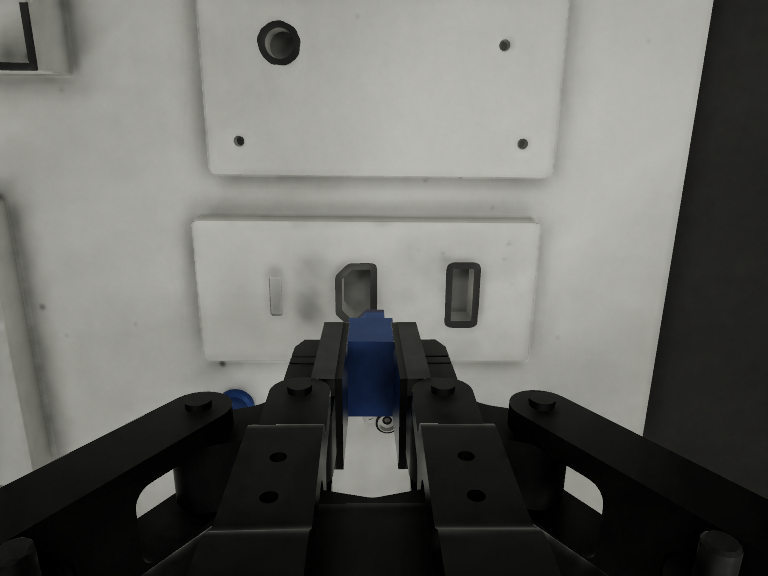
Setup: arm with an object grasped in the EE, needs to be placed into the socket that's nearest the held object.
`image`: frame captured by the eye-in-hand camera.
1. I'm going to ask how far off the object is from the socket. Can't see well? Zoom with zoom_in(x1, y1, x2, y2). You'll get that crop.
zoom_in(300, 230, 460, 390)
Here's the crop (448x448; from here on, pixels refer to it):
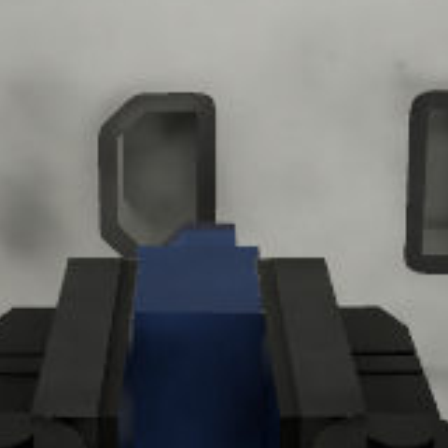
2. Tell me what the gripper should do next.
Move the object 5.2 mm left and 2.6 mm closer to the camera. Then push it straight in.
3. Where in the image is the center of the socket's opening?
(157, 183)
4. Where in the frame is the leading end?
(196, 300)
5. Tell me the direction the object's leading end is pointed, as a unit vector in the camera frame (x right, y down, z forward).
[-0.02, -0.32, 0.95]
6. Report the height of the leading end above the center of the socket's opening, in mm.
31.1
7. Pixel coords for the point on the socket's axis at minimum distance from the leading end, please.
(149, 275)
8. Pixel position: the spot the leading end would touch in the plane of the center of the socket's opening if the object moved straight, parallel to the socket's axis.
(198, 205)
